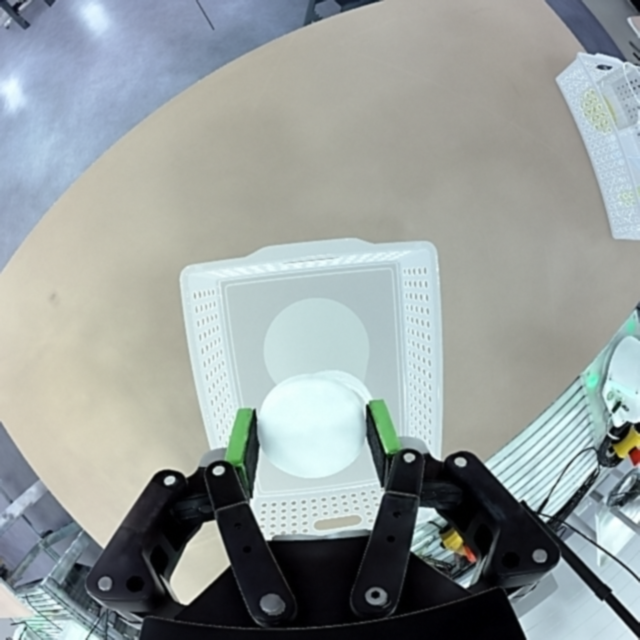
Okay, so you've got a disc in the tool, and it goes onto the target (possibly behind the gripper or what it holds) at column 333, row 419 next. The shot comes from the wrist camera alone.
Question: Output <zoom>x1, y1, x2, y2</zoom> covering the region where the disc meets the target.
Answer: <zoom>180, 310, 380, 510</zoom>
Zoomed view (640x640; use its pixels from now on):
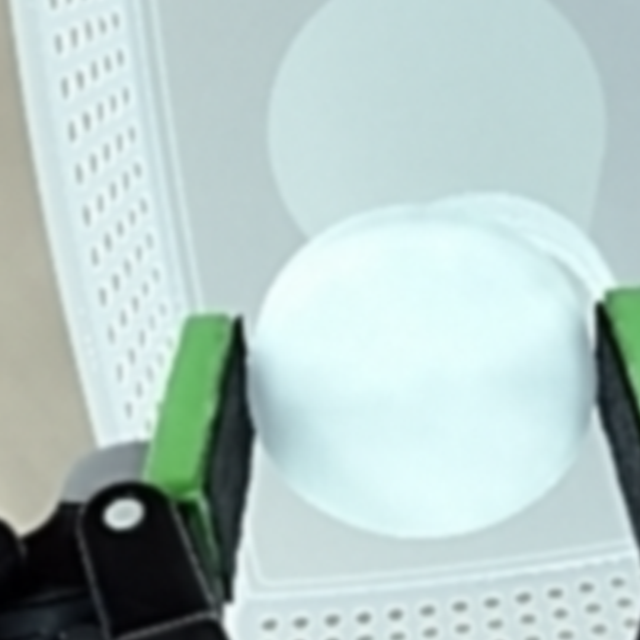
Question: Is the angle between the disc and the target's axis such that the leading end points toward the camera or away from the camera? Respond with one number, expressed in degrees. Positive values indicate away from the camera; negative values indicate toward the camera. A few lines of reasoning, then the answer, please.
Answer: If it were straight, the disc would be seen about 26° from end-on
It's seen about 25° from end-on
Its rear end leans 26 - 25 = 1° toward the camera, so its leading end points away from the camera
Final answer: 1
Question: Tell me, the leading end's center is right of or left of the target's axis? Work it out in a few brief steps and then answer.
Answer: Leading end at (421, 359), target at (491, 351)
Gap along the axis ≈ 1.1 mm
Pushed straight on, it lands at (420, 356)
Its miss has a component of 70.1 px left
Scale that way ≈ 6.25 px/mm
Offset = 70.1 / 6.25 = 11.2 mm
Final answer: left
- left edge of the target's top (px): (349, 373)
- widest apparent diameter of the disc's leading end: 330 px
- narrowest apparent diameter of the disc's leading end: 293 px
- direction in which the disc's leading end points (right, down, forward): [-0.05, -0.13, 0.99]
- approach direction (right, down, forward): [-0.06, -0.13, 0.99]
